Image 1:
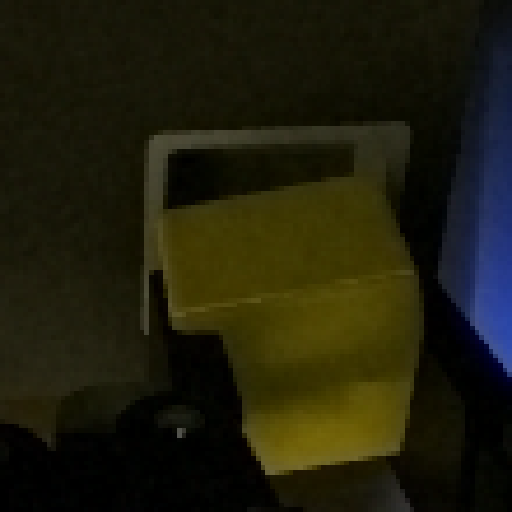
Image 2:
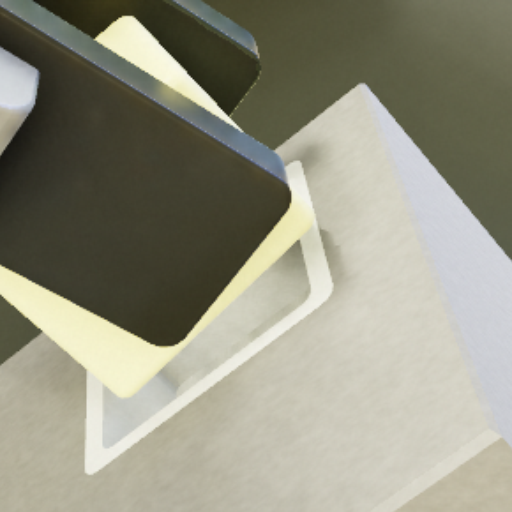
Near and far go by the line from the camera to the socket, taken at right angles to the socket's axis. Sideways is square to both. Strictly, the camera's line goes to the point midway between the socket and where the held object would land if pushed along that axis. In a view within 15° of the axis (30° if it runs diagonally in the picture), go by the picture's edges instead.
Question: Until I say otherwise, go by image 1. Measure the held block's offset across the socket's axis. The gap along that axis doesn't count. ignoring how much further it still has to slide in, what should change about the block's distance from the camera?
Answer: make it closer
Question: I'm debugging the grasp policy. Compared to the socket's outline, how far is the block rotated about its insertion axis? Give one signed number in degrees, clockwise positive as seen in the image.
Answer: -12°
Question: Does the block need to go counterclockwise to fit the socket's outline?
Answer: No
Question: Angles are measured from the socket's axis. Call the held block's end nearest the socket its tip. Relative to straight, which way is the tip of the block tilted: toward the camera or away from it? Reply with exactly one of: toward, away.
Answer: away
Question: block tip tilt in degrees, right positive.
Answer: 3
